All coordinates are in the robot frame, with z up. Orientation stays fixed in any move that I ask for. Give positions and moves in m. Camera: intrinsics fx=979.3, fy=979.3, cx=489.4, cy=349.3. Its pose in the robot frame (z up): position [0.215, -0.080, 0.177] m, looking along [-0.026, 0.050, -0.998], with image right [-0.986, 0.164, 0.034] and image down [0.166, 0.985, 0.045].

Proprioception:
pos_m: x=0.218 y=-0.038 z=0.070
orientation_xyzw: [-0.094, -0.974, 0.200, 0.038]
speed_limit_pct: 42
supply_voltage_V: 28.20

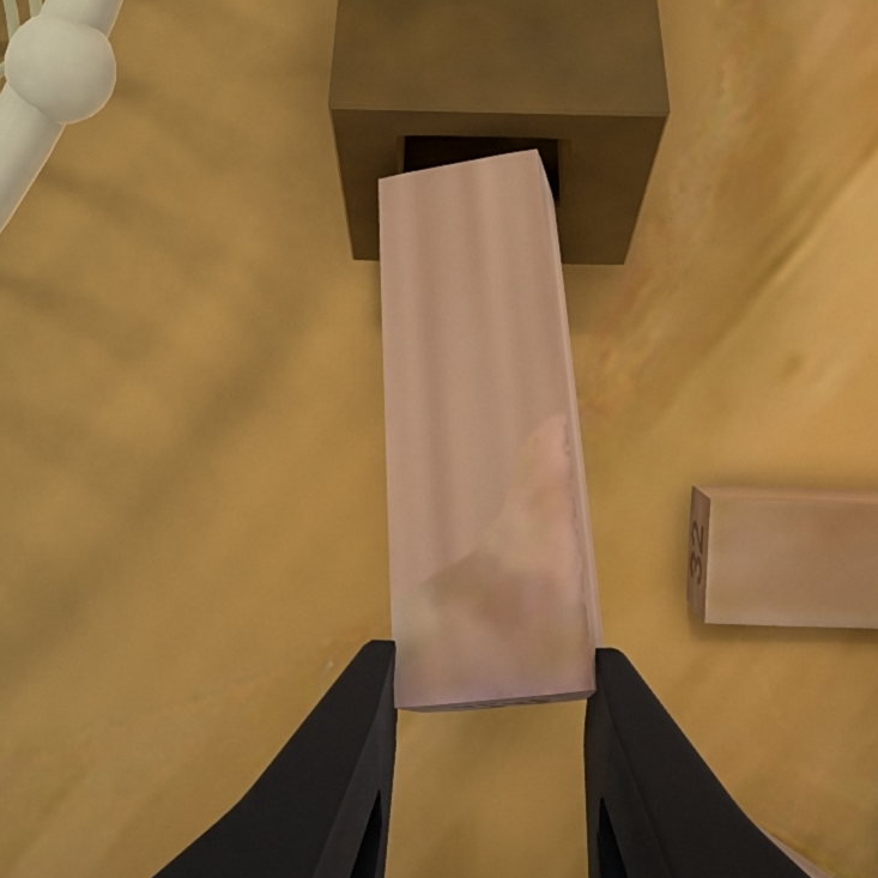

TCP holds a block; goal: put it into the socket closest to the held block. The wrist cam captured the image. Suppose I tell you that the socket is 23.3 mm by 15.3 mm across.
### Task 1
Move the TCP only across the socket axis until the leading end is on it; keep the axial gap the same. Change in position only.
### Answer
x=-0.002 y=0.000 z=0.000
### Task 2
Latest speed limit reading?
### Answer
42%
